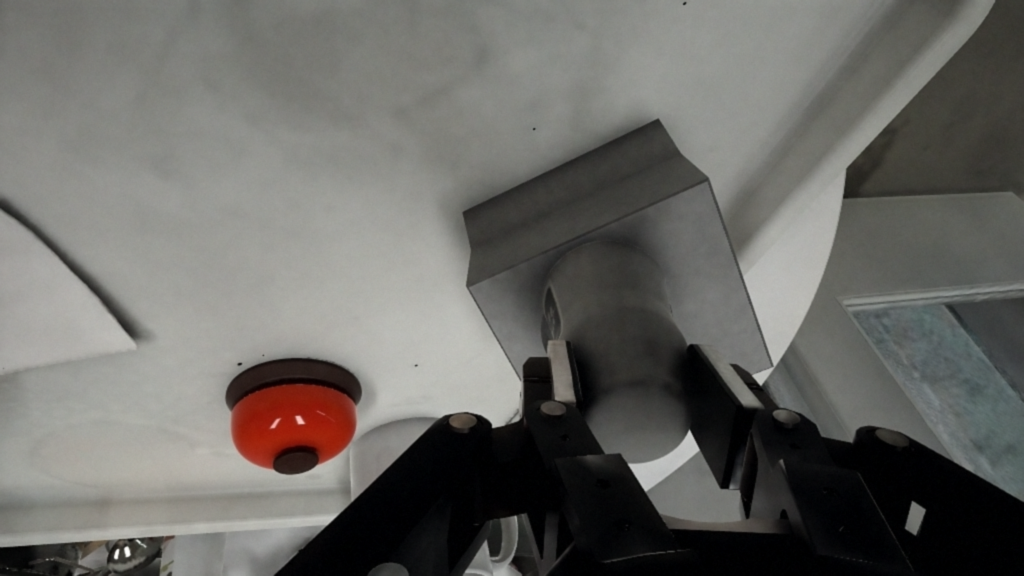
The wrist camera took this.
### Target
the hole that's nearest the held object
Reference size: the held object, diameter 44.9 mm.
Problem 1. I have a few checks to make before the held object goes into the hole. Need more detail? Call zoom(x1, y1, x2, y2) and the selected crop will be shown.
zoom(350, 110, 750, 510)
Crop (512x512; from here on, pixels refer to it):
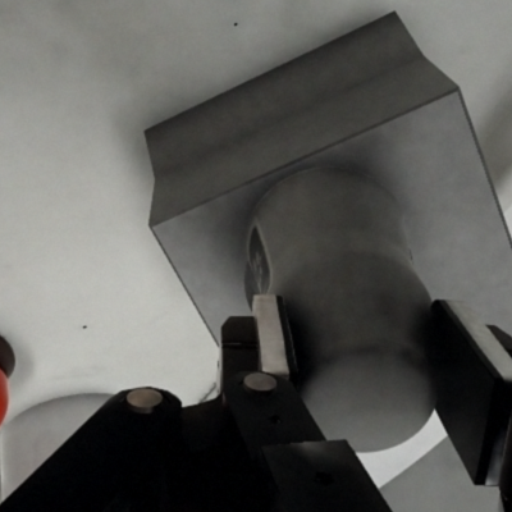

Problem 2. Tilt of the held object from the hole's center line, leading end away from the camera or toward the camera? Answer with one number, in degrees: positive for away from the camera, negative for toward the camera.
-1

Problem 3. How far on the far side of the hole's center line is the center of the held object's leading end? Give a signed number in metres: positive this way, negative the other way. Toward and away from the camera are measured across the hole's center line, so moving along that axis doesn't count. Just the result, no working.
-0.0133

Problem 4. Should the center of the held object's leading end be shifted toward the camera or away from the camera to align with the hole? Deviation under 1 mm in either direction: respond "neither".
away

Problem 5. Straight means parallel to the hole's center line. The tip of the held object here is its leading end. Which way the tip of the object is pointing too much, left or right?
It points too much to the right.

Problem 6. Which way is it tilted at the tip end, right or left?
right
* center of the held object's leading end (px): (325, 240)
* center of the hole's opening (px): (328, 280)
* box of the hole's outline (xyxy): [244, 203, 413, 349]
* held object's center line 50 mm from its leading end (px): (353, 345)
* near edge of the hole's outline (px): (305, 207)
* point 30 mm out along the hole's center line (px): (346, 338)
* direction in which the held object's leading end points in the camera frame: [0.02, -0.45, 0.89]
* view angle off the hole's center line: 31°

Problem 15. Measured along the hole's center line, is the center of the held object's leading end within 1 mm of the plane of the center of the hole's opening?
yes
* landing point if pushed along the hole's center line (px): (324, 238)
